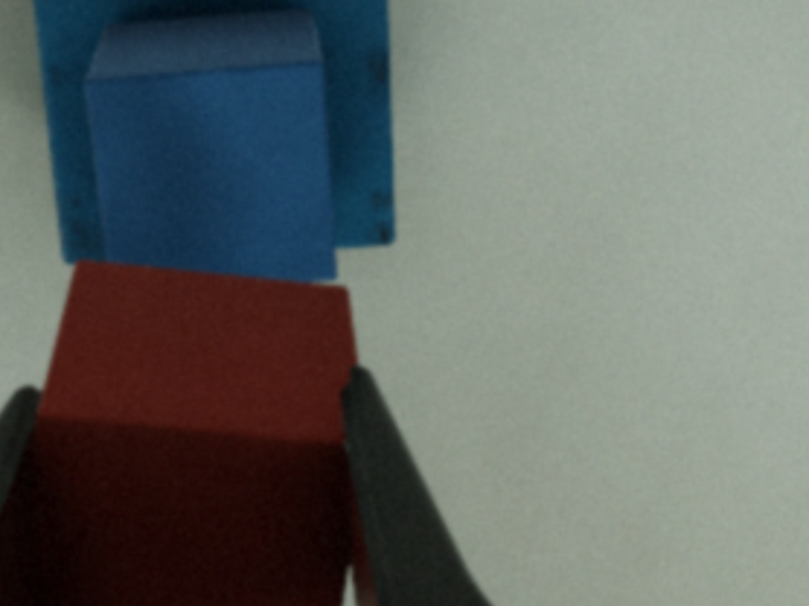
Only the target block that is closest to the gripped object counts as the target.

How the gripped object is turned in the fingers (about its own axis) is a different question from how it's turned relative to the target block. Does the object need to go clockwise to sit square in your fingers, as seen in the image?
No
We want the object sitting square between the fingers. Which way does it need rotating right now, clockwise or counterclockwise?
It needs rotating counterclockwise, by 10°.
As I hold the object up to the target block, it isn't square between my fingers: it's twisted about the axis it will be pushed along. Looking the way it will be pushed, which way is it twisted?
Clockwise
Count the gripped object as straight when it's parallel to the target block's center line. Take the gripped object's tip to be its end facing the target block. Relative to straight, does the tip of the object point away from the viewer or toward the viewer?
toward
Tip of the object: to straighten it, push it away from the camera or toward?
Away
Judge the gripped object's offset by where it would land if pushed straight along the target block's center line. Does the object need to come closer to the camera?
Yes.
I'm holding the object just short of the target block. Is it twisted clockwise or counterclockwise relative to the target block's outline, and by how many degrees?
Clockwise, 11 degrees.
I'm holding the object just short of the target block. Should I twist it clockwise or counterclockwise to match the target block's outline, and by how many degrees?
Counterclockwise, 11 degrees.
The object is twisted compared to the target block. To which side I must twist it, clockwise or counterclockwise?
Counterclockwise
